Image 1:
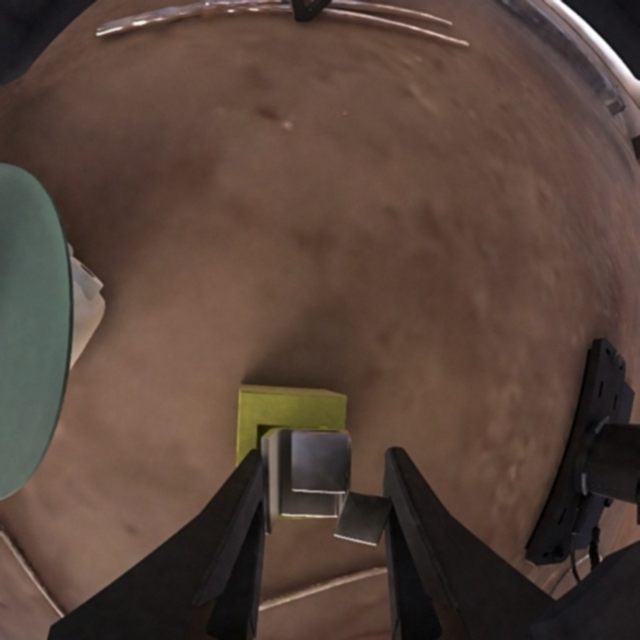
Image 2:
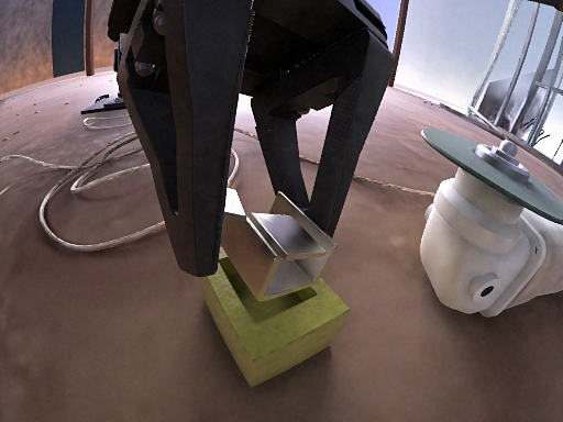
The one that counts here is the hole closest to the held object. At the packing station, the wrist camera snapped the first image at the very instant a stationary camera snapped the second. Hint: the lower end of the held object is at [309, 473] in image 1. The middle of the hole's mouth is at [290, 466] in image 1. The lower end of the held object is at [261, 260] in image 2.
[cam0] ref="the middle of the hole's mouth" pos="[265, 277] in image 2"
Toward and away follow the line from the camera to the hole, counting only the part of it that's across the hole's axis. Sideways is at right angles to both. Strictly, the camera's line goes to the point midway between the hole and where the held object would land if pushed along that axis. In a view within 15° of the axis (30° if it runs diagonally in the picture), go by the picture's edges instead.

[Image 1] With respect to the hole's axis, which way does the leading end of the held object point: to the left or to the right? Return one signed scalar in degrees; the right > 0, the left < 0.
13

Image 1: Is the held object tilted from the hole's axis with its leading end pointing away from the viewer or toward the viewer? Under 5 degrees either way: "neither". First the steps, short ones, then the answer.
Leading end at [309, 473]
20 mm back along its center line: [305, 493]
If it were straight, that would be at [324, 495]
The difference has a component of 10.1 px toward the viewer
At about 3.02 px/mm, that's 10.1 / 3.02 = 3.3 mm
Its back end leans asin(3.3 / 20) = 9° that way, so its leading end points away from the viewer
So: Away

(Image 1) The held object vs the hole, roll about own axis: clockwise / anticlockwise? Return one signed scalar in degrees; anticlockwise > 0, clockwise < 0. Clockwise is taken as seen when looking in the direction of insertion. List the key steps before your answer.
Across its leading end, its midline runs from [274, 471] to [344, 473]
Matched to the hole, that would run from [274, 469] to [344, 474]
So it's rolled about 3° anticlockwise
So: 3
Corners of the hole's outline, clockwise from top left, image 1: [257, 424], [327, 426], [322, 503], [254, 504]
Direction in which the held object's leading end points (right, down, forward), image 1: [0.02, 0.17, 0.98]
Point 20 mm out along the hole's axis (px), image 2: [269, 239]
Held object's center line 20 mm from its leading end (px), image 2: [282, 211]
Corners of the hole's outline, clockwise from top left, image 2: [217, 259], [273, 242], [317, 294], [254, 323]
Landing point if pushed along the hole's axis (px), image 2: [259, 284]
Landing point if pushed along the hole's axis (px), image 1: [301, 461]

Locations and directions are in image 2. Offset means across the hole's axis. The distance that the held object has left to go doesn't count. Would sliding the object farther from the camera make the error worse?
No

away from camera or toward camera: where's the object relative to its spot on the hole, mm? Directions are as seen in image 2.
toward camera, 4.0 mm
